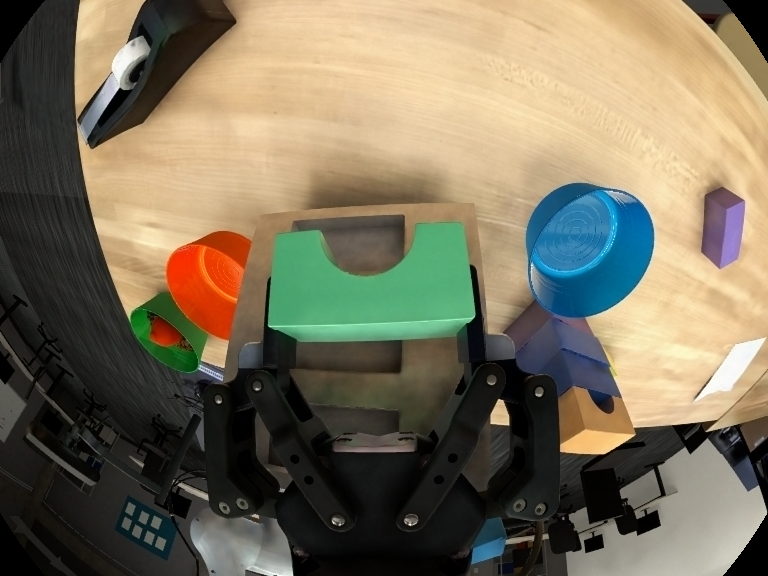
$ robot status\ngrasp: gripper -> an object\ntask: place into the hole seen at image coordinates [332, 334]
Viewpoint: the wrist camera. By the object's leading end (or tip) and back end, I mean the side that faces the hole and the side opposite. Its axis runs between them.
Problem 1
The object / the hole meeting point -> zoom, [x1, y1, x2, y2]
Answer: [240, 160, 600, 520]
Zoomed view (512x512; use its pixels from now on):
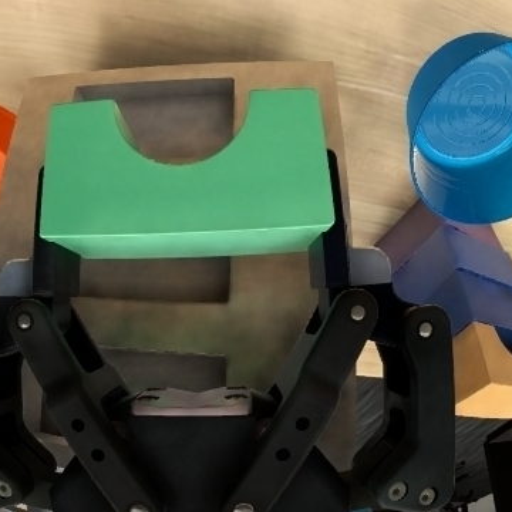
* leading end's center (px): (193, 200)
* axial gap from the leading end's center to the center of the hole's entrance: 22.3 mm
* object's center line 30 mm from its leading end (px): (182, 169)

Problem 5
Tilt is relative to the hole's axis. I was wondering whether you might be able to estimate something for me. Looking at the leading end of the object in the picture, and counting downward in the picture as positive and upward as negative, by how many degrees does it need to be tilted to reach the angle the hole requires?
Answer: +6°

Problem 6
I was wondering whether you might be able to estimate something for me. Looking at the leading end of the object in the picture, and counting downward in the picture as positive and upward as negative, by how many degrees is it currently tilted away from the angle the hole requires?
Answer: -6°
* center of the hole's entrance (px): (131, 248)
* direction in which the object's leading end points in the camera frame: [0.08, 0.31, 0.95]
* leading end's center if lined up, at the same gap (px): (112, 230)
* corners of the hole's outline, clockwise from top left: (51, 199), (232, 199), (229, 304), (36, 293)
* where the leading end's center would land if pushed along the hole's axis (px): (202, 221)

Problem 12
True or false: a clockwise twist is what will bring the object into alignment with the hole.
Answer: True

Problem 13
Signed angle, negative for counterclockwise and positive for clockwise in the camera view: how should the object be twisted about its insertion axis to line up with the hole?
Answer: 4°

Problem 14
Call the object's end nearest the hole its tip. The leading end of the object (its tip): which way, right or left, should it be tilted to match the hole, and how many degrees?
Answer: Right, 3°

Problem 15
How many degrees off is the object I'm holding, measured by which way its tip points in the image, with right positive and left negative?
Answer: -3°

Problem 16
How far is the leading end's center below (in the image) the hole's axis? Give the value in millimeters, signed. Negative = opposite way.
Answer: -9.8

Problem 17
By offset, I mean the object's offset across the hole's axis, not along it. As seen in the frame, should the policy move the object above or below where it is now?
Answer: Below
